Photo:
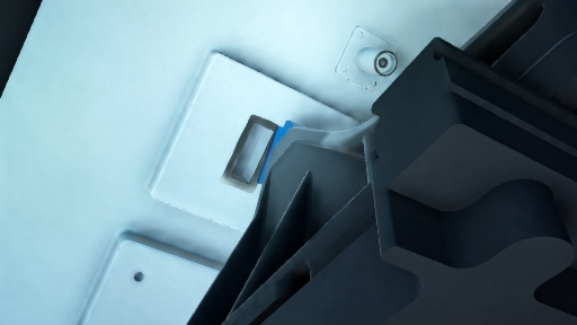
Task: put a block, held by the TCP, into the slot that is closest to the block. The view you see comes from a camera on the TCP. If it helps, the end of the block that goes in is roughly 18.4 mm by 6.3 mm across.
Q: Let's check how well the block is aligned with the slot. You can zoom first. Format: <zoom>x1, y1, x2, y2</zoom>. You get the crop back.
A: <zoom>190, 80, 310, 200</zoom>
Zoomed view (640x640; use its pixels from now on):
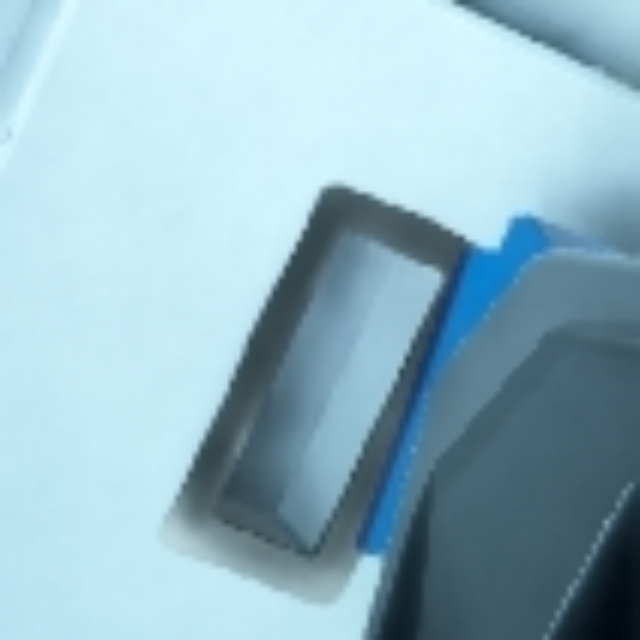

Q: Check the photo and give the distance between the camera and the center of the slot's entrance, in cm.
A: 20.6 cm

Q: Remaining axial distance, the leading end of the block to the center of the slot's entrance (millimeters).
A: 12.0 mm

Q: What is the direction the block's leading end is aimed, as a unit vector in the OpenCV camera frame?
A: [-0.38, -0.04, 0.92]

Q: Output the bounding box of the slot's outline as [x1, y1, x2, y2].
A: [207, 227, 451, 561]

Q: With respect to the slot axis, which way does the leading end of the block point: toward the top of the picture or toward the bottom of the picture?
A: Down

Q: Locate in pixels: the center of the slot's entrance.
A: (330,396)

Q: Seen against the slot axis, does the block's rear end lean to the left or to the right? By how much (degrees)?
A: Right, 5°

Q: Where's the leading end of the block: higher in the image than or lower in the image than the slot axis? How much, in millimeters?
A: Higher, 1.1 mm

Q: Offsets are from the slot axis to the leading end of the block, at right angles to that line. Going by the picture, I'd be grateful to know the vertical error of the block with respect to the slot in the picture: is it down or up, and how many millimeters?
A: Up, 1.1 mm

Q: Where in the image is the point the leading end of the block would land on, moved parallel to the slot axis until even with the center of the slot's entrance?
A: (398,373)

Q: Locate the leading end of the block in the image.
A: (455,416)

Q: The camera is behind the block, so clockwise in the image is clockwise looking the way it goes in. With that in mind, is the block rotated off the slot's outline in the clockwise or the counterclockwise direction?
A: It's rotated off in the counterclockwise direction.

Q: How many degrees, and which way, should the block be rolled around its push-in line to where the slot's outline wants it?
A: 2° clockwise.
